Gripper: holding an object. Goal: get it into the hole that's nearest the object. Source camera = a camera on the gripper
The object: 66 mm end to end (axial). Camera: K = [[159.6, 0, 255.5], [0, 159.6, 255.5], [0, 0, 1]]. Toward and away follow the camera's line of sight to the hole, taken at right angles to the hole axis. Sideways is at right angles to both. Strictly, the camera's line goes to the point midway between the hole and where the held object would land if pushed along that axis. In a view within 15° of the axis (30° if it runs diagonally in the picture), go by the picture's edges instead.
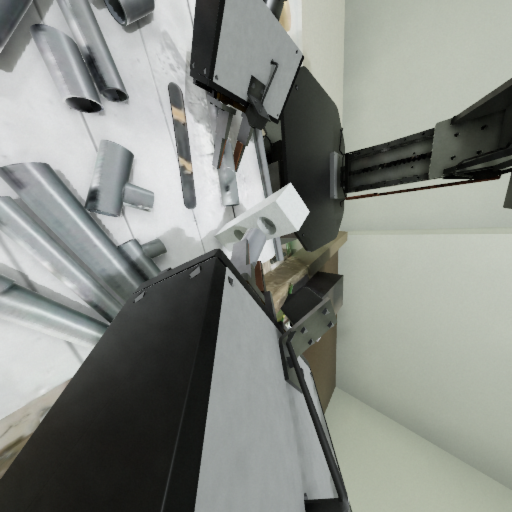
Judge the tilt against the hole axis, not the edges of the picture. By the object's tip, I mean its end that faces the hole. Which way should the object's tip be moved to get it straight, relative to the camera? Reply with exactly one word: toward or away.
toward
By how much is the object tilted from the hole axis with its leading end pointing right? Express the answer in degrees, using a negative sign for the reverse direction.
-8
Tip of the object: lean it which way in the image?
Right
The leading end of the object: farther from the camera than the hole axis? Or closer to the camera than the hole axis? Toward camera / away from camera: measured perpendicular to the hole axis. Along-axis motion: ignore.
Farther
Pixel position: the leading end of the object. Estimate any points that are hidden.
x=256, y=236
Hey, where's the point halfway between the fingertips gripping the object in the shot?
x=248, y=254
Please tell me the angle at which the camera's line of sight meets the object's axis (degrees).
44°
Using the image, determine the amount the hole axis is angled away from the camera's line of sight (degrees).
51°
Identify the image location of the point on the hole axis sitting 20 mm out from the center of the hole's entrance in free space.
x=258, y=236
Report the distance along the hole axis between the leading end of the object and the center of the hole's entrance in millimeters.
17.6 mm
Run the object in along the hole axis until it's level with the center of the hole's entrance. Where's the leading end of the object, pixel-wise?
x=262, y=227
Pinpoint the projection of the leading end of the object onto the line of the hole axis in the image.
x=259, y=235
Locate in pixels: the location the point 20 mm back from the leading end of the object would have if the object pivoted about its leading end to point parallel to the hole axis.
x=247, y=247
